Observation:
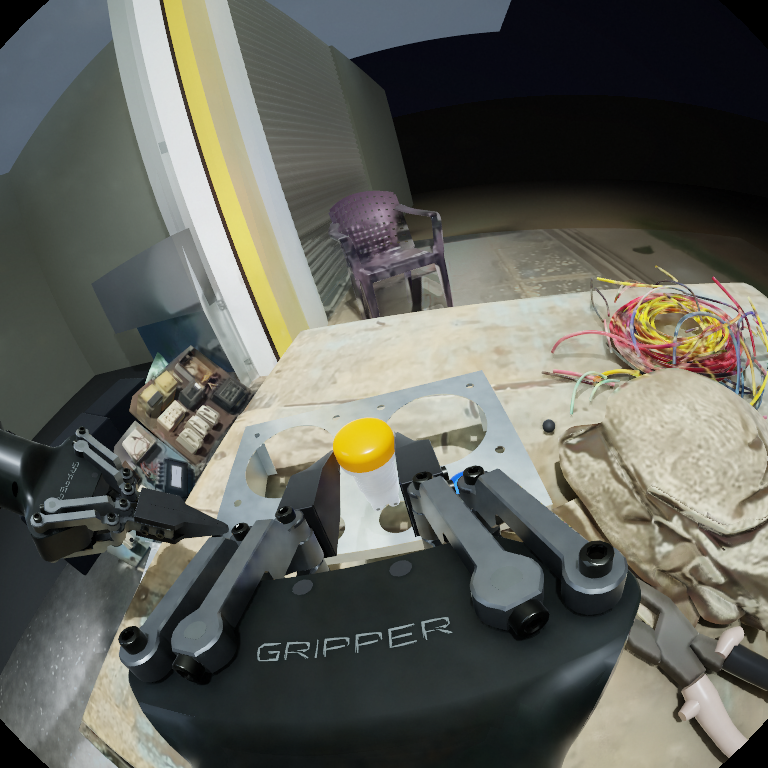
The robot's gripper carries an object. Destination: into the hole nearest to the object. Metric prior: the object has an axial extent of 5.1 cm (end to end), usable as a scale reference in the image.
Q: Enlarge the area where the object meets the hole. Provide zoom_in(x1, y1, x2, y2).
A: zoom_in(340, 430, 490, 580)
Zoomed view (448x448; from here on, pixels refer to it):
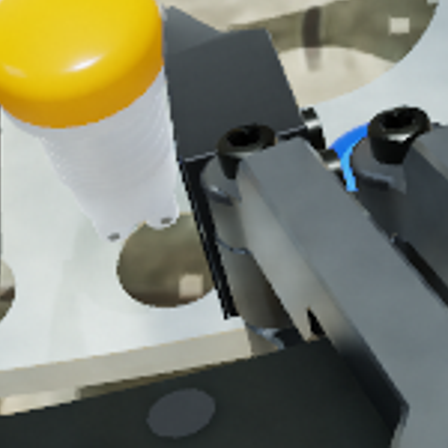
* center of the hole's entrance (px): (172, 258)
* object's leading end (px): (136, 212)
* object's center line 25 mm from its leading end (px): (102, 124)
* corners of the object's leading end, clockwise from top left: (92, 200), (166, 177), (182, 225), (105, 249)

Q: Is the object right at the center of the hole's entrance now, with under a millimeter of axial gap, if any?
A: no
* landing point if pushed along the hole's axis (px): (153, 254)
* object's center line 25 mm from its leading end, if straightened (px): (100, 122)

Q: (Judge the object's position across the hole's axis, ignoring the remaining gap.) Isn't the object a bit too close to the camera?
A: No

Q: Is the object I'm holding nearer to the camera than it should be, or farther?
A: It's farther than it should be.

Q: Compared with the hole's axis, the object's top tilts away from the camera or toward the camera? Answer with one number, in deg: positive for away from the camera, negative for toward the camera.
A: -1

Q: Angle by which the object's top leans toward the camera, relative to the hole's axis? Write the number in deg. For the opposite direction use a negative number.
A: 1

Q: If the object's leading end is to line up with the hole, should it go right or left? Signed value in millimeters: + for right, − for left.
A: 3

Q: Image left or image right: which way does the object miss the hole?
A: Image left

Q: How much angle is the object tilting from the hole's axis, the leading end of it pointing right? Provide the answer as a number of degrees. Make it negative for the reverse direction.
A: -1
